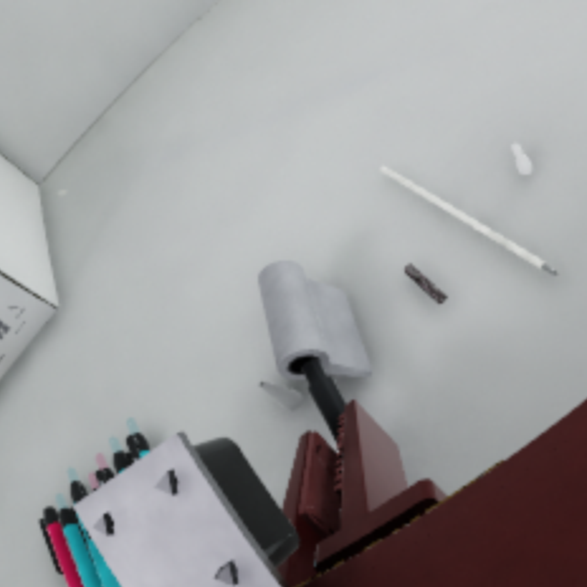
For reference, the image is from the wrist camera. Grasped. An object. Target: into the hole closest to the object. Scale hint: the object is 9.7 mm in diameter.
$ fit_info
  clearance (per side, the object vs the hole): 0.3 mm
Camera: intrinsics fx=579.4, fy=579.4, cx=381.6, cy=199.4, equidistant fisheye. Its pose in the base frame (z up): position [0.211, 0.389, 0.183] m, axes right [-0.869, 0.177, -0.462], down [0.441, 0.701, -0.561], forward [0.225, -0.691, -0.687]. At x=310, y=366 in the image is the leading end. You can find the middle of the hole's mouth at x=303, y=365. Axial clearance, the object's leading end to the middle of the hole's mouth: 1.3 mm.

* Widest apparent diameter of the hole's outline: 29 px
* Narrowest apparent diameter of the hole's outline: 16 px
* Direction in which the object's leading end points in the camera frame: [-0.47, -0.57, 0.67]
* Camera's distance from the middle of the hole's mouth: 20.7 cm
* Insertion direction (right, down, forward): [-0.30, -0.63, 0.72]
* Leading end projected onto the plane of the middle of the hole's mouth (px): x=309, y=363
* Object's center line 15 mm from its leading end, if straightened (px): x=320, y=402

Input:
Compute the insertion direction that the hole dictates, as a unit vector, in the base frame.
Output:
[0.14, -0.99, 0.00]

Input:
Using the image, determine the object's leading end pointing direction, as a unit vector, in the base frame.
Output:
[0.31, -0.95, 0.07]

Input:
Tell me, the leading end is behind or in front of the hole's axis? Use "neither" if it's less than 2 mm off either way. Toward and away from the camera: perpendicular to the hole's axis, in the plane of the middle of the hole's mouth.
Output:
neither

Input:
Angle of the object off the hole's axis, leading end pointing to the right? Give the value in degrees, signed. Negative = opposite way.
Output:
-10.7

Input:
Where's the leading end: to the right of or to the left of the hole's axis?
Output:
Right

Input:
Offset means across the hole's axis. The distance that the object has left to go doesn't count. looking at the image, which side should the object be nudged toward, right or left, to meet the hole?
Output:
left

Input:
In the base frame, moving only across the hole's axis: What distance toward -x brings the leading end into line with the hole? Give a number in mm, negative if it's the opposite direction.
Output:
-2.1

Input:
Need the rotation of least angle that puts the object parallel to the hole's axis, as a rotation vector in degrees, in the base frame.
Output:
[4, 1, -10]
